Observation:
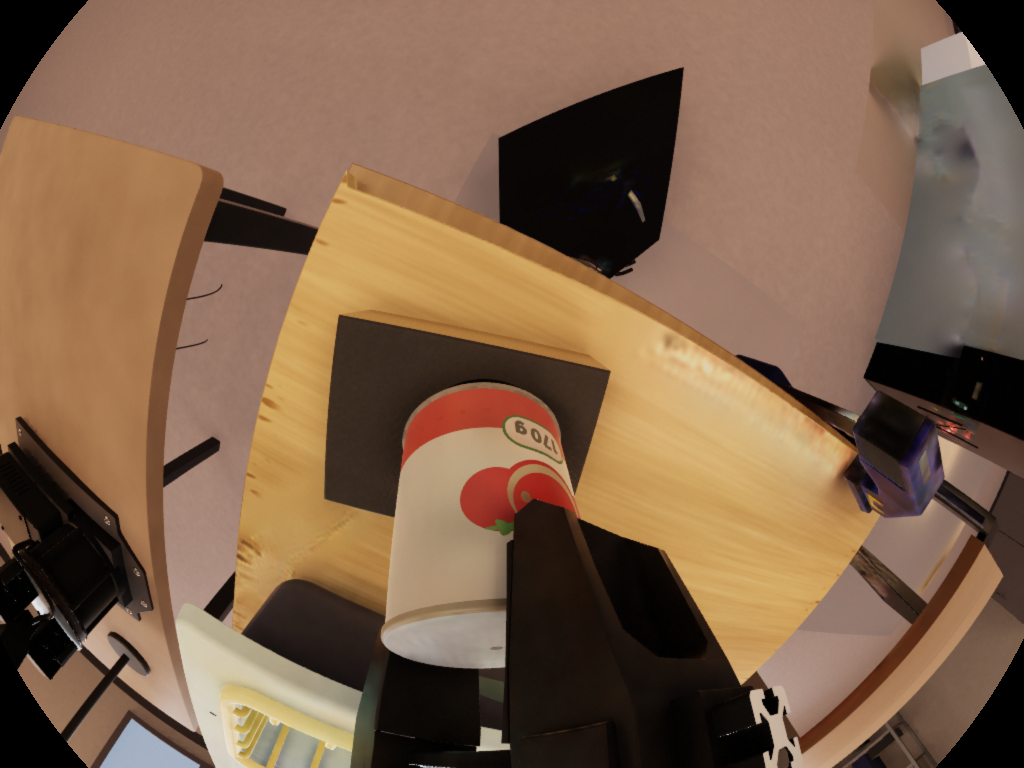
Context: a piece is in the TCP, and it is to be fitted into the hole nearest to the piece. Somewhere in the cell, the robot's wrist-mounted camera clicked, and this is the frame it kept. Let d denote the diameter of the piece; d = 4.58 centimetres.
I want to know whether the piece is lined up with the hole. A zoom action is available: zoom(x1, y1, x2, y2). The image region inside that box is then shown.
zoom(200, 260, 700, 760)
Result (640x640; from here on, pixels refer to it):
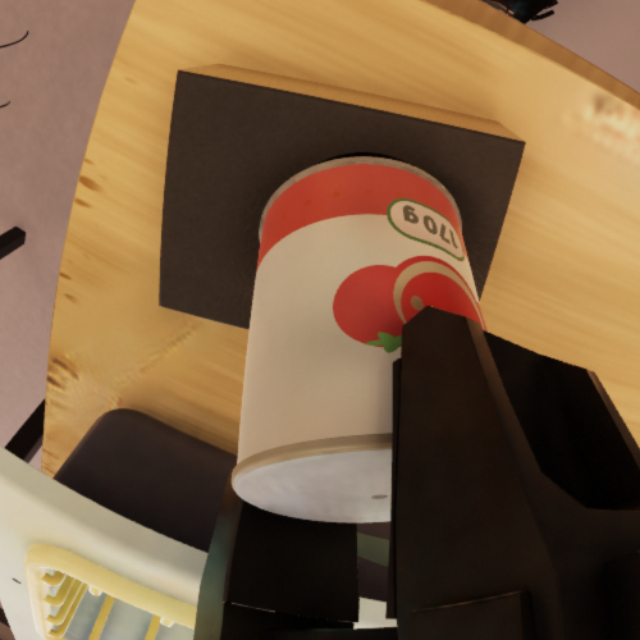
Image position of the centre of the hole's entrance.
(364, 243)
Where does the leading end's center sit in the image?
(360, 236)
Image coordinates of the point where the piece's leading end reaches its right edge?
(458, 238)
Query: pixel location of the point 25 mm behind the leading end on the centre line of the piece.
(366, 327)
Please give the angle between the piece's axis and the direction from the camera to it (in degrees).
46
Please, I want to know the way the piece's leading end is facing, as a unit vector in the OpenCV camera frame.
[-0.09, -0.60, 0.80]
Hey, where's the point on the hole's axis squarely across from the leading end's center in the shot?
(362, 265)
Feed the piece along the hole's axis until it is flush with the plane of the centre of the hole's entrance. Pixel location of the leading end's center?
(363, 216)
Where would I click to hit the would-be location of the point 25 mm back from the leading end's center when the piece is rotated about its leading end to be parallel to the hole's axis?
(354, 287)
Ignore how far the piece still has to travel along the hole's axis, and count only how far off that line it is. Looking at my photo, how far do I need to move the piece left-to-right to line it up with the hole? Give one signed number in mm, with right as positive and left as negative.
+1 mm
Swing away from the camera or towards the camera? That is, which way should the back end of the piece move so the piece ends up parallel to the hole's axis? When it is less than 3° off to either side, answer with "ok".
towards
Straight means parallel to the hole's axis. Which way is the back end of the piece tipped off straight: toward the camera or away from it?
The back end is tipped away from the camera.
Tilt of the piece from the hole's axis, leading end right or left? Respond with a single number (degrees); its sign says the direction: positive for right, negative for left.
-7
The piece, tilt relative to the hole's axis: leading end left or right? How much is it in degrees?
7° left
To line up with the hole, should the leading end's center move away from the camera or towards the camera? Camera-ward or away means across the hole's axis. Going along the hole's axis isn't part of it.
away
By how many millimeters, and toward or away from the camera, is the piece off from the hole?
7 mm toward the camera.
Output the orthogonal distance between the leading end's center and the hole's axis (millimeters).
7
